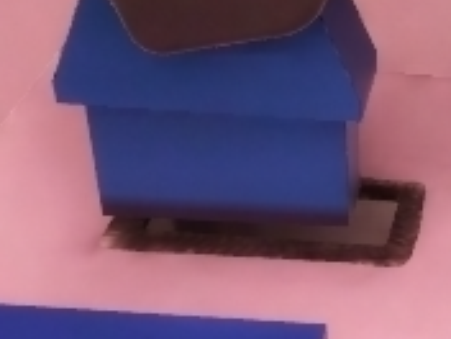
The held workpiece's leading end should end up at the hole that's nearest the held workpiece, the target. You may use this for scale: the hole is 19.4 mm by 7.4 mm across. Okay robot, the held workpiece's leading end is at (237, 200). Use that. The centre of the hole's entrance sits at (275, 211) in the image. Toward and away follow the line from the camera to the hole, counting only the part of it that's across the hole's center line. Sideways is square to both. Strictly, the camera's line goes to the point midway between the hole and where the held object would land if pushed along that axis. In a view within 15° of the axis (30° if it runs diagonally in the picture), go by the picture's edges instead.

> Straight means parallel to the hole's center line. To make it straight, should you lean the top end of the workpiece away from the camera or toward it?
toward

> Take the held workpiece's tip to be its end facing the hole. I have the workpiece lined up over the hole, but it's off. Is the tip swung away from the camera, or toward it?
Toward the camera.

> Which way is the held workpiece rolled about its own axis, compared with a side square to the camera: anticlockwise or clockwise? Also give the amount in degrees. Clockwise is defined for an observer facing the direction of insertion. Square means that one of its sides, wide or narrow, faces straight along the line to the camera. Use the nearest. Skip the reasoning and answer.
Clockwise, 14.3 deg

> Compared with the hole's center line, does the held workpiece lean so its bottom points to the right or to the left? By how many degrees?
Left, 1.3 deg

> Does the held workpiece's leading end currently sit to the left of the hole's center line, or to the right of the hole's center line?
Left

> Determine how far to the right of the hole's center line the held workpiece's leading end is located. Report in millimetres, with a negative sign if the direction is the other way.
-2.8

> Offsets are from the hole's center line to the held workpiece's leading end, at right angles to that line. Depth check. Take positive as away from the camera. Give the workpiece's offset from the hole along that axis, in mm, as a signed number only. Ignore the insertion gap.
-1.3

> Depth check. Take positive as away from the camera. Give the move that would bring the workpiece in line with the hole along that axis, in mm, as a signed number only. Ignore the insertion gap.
+1.3

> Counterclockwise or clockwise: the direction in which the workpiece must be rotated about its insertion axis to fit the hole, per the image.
clockwise

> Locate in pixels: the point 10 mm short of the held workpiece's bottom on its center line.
(226, 89)

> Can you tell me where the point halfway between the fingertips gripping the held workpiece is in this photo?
(253, 5)

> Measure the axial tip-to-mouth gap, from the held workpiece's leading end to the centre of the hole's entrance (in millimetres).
2.4 mm

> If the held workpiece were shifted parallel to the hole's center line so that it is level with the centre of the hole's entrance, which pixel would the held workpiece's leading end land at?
(240, 224)

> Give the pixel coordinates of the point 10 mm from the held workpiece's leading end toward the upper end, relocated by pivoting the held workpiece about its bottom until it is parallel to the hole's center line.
(224, 95)

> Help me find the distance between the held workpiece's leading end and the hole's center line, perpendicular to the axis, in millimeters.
3.1 mm
